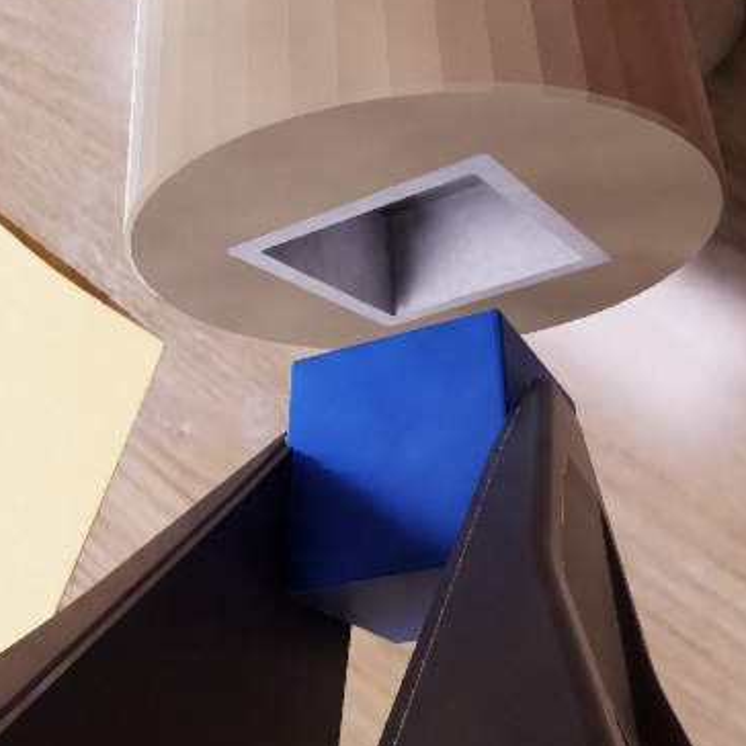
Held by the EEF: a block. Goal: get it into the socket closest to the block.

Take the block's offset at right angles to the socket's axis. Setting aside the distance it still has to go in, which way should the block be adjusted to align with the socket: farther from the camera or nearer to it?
Nearer
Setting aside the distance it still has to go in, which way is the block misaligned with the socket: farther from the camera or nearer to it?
Farther
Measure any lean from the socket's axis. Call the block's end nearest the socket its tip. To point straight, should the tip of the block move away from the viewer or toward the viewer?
toward
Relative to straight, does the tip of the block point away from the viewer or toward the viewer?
away
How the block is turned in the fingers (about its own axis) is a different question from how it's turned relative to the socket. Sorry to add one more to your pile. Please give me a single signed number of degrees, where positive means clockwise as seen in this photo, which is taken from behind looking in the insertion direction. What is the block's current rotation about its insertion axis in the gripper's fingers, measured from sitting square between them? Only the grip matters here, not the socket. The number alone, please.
-3
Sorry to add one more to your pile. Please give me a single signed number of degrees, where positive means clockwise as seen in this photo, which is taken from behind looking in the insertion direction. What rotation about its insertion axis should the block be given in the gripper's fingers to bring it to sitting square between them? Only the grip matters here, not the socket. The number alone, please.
3
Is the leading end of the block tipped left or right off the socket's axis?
Right
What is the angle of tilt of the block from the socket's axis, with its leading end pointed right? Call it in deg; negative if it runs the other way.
3
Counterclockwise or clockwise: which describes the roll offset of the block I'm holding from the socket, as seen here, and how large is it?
Clockwise, 7°.
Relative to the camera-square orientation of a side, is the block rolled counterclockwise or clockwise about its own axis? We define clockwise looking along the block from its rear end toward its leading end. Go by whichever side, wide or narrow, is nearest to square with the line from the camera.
Counterclockwise
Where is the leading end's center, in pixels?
(438, 381)
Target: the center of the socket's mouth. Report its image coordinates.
(427, 255)
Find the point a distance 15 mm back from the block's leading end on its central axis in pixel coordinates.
(443, 507)
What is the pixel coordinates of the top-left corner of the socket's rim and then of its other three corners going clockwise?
(258, 251), (473, 172), (584, 259), (393, 316)
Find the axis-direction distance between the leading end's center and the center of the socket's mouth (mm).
13.9
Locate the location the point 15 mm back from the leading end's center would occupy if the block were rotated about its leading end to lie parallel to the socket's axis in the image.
(450, 513)
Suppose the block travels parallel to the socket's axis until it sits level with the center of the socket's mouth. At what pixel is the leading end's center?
(428, 272)
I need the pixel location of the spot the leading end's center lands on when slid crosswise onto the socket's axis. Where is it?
(437, 368)
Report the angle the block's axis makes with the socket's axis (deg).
11
